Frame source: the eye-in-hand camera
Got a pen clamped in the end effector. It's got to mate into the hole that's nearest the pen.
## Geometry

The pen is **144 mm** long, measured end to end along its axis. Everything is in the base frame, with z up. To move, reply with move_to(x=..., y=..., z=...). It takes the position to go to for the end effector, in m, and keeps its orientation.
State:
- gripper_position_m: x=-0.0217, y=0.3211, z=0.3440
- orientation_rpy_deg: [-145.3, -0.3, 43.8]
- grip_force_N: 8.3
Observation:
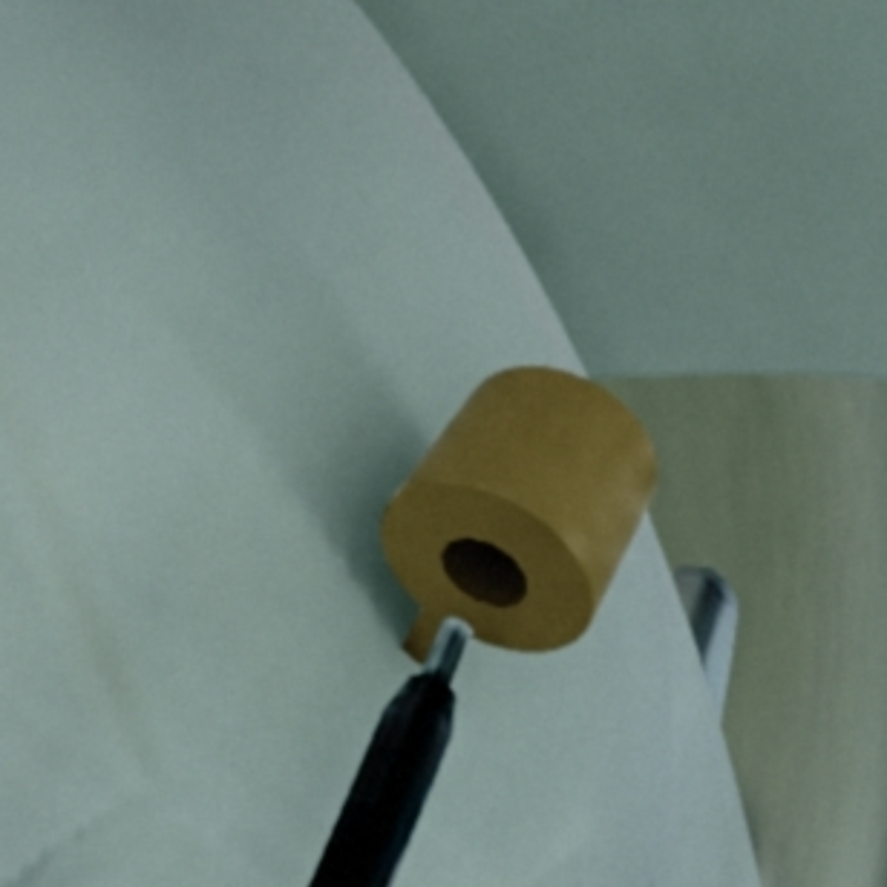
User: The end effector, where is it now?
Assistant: x=-0.0217, y=0.3211, z=0.3440
